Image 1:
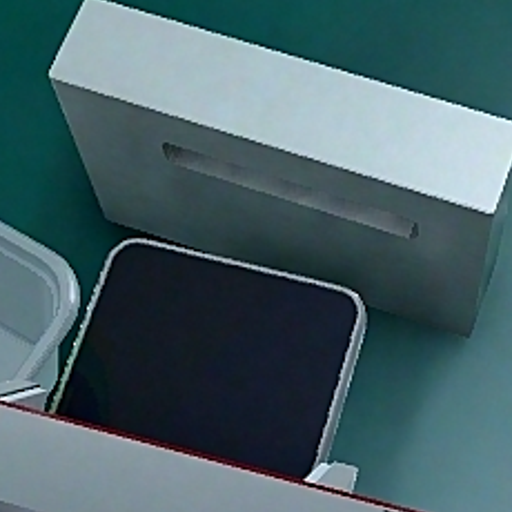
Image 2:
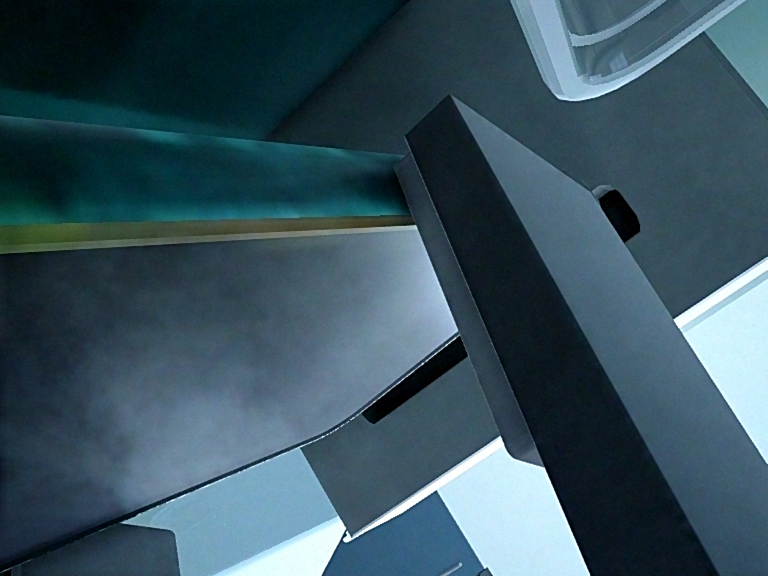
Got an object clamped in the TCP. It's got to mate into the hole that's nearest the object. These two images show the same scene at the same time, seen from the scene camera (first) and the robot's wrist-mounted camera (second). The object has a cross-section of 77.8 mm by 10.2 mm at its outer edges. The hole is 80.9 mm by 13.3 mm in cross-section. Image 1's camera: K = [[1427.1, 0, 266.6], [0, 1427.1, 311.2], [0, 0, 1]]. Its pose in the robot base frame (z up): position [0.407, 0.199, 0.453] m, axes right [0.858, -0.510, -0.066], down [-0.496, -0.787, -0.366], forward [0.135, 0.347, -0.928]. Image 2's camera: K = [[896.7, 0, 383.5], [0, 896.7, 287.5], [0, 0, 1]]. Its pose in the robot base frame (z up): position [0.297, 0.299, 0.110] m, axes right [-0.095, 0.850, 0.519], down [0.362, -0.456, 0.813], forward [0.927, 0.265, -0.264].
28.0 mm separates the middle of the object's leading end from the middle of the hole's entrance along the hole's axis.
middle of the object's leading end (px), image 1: (243, 266)
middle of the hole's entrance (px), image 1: (288, 190)
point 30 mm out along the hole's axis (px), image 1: (252, 278)
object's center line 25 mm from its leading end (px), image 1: (218, 343)
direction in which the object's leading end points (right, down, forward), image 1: [0.28, -0.88, 0.38]
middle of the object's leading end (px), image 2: (450, 313)
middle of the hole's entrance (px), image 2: (481, 310)
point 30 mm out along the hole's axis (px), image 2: (428, 313)
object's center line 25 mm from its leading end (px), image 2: (390, 328)
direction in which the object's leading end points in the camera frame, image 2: [0.48, -0.08, 0.87]
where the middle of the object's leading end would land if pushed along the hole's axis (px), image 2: (497, 310)
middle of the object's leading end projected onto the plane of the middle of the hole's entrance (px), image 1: (277, 184)
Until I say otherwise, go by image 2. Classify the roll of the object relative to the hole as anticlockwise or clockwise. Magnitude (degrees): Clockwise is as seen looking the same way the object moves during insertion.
1° anticlockwise
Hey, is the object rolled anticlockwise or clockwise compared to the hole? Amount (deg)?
1° anticlockwise
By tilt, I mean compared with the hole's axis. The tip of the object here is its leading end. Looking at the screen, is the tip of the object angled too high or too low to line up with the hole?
Too high
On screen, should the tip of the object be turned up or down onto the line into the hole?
down
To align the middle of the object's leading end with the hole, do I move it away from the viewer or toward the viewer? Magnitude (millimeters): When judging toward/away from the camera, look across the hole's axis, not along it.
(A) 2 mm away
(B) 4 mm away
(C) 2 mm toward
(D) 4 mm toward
B
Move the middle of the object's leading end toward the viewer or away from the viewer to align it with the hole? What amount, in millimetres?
4 mm away
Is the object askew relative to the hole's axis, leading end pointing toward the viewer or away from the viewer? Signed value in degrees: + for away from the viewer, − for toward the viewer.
-3
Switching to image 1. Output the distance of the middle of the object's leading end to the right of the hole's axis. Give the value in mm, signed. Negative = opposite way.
-4
